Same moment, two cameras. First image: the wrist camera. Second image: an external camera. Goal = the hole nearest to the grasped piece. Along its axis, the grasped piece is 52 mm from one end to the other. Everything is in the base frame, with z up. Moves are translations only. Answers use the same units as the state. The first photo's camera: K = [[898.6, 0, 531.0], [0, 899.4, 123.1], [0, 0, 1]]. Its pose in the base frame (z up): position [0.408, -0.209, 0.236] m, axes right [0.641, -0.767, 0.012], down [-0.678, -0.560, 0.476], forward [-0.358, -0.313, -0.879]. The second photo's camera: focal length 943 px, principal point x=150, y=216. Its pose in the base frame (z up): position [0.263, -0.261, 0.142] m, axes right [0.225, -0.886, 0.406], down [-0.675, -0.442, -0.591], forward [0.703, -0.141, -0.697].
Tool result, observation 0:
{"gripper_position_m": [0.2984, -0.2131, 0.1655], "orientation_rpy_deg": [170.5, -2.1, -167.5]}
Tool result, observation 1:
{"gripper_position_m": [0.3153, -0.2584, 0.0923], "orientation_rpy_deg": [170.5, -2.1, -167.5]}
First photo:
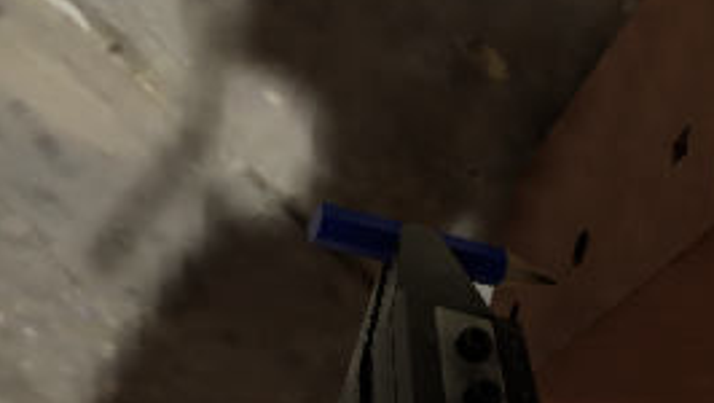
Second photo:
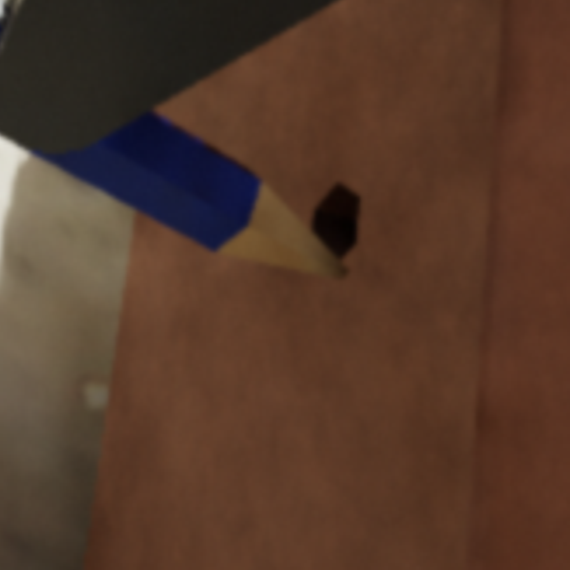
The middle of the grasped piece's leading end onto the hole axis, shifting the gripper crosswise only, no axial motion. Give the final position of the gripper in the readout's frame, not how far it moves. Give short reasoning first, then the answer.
Now at [0.3153, -0.2584, 0.0923]
Move by [0.0075, 0.0025, -0.0026]
x: 0.3153 + 0.0075 = 0.3228
y: -0.2584 + 0.0025 = -0.2559
z: 0.0923 - 0.0026 = 0.0897
=> [0.3228, -0.2559, 0.0897]
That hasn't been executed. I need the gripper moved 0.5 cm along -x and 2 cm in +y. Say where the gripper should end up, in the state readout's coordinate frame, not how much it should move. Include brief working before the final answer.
Now at [0.3153, -0.2584, 0.0923]
Move by [-0.0050, 0.0200, 0.0000]
x: 0.3153 - 0.0050 = 0.3103
y: -0.2584 + 0.0200 = -0.2384
z: 0.0923 + 0.0000 = 0.0923
=> [0.3103, -0.2384, 0.0923]
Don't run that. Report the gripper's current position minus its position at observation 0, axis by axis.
[0.0169, -0.0453, -0.0732]
